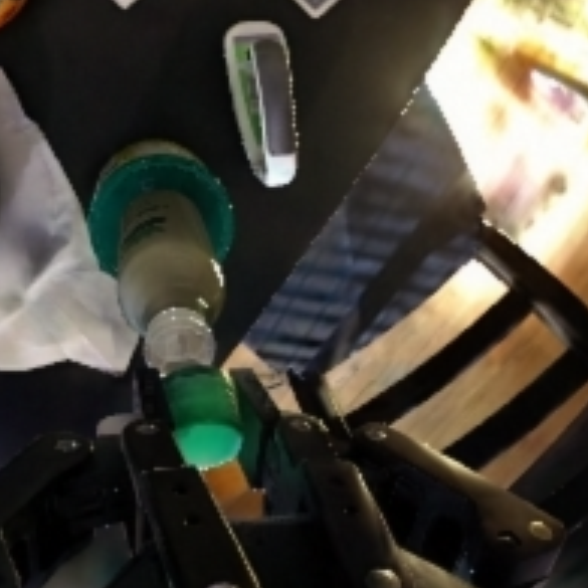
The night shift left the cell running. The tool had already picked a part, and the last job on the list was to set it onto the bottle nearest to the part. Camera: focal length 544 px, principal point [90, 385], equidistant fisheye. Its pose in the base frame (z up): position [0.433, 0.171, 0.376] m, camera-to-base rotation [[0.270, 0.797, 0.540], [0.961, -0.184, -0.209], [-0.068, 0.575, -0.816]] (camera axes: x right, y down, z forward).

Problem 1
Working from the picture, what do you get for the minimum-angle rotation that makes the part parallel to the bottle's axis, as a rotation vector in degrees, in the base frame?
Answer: [-1, -15, 0]
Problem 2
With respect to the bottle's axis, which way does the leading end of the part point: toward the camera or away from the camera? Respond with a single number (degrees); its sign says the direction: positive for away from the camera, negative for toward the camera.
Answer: -15
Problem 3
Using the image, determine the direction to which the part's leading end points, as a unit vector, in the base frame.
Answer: [-0.26, 0.01, -0.97]
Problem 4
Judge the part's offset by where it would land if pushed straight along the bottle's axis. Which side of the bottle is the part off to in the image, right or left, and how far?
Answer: Right, 3 mm
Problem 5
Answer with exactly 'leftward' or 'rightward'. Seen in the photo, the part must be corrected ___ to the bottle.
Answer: leftward
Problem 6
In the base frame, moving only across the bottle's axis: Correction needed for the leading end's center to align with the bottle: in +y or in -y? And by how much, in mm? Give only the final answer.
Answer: -y, 3 mm
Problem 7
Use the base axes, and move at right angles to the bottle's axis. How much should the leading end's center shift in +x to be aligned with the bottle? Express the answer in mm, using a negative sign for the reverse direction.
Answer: 2
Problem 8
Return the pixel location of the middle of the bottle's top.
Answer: [183, 380]
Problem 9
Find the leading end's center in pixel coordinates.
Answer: [194, 392]
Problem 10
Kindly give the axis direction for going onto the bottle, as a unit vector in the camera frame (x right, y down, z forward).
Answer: [0.07, -0.57, 0.82]
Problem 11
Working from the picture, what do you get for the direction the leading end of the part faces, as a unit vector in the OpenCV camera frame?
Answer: [0.00, -0.76, 0.65]
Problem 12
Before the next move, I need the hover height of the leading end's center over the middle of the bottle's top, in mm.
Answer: 10 mm
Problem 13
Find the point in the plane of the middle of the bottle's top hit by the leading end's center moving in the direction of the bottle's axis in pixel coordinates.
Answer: [191, 374]
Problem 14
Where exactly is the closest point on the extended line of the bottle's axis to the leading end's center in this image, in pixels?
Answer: [185, 397]
